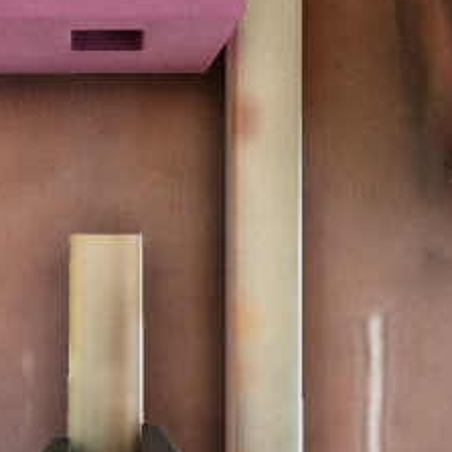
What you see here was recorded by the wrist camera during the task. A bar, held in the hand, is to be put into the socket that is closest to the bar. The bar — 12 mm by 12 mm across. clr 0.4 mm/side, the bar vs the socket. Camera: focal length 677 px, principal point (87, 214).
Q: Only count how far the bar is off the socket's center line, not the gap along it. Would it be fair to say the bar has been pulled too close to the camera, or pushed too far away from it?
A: pushed
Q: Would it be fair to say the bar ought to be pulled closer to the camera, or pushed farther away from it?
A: pulled
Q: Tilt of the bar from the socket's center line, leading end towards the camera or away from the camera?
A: away
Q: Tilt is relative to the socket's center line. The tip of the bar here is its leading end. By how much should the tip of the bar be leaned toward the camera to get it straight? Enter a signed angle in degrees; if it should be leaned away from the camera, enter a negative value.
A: 8°
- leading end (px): (107, 238)
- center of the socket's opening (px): (107, 40)
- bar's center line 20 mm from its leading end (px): (106, 357)
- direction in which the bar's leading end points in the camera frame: [0.01, -0.99, 0.15]
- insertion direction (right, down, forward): [0.00, -1.00, 0.01]
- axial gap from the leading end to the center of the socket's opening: 33 mm
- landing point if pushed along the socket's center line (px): (107, 49)
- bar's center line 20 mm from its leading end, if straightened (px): (106, 355)
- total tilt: 8°
